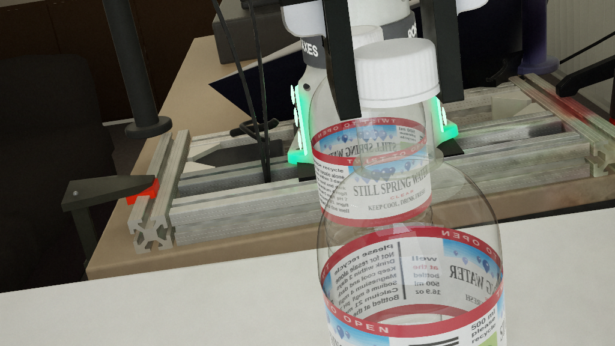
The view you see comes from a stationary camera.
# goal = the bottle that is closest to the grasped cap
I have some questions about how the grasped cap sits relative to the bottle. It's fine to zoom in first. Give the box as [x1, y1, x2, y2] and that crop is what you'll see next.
[290, 10, 510, 230]
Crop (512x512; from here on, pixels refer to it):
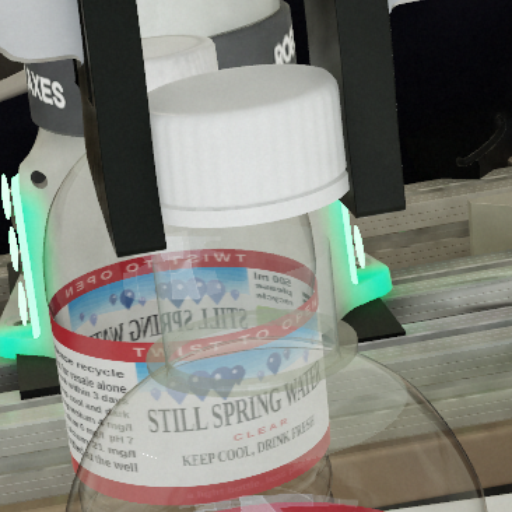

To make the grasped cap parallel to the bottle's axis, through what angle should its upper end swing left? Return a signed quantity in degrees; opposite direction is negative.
-0.5

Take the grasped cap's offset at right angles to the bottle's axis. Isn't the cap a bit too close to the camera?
No

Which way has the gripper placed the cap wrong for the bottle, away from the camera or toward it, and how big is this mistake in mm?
Away from the camera, 1.1 mm.
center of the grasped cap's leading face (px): (245, 194)
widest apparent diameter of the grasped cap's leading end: 210 px
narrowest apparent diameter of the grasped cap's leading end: 59 px
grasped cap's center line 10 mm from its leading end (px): (237, 122)
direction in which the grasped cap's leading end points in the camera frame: [0.15, 0.91, 0.37]
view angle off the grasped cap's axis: 73.5°
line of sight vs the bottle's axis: 68.6°
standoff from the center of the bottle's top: 21.5 mm
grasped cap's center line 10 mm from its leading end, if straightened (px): (238, 122)
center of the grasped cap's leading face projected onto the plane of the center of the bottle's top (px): (260, 340)
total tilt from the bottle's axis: 0.6°
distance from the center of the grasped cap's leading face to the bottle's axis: 1.9 mm
